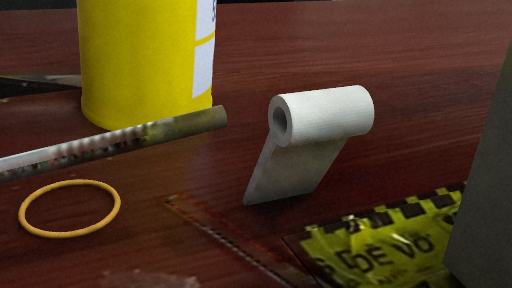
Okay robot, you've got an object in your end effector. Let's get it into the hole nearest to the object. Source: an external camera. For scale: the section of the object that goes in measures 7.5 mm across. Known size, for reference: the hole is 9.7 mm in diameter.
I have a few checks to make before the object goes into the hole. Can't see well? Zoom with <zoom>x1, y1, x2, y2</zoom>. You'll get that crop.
<zoom>130, 0, 320, 190</zoom>
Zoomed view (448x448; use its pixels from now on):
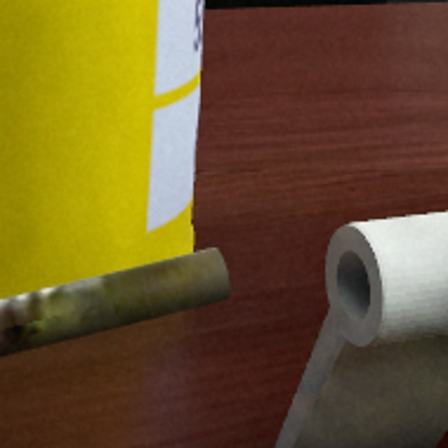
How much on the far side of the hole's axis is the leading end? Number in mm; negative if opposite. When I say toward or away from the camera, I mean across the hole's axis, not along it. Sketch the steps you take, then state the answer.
Leading end at x=221, y=273, hole at x=353, y=286
Gap along the axis ≈ 15.8 mm
Pushed straight in, it lands at x=325, y=260
Its miss has a component of 24.2 px further from the camera
Scale that way ≈ 3.24 px/mm
Offset = 24.2 / 3.24 = 7.5 mm
Answer: 7.5
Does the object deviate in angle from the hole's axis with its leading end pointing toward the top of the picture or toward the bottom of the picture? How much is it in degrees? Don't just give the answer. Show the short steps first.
Leading end at x=221, y=273
20 mm back along its center line: x=78, y=310
If it were straight, that would be at x=79, y=292
The difference has a component of 17.1 px toward the bottom of the picture
At about 7.66 px/mm, that's 17.1 / 7.66 = 2.2 mm
Its back end leans asin(2.2 / 20) = 6° that way, so its leading end points toward the top of the picture
Answer: 6° up
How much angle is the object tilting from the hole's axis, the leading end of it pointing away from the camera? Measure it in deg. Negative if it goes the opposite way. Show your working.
If it were straight, the object would be seen about 68° from end-on
It's seen about 76° from end-on
Its back end leans 76 - 68 = 8° further from the camera, so its leading end points nearer to the camera
Answer: -8
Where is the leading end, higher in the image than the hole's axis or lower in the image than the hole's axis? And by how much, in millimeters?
4.1 mm higher
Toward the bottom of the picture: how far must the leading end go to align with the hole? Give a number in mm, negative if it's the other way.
4.1
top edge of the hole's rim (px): x=348, y=250
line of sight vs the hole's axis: 63°
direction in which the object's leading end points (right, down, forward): [0.92, -0.25, 0.29]
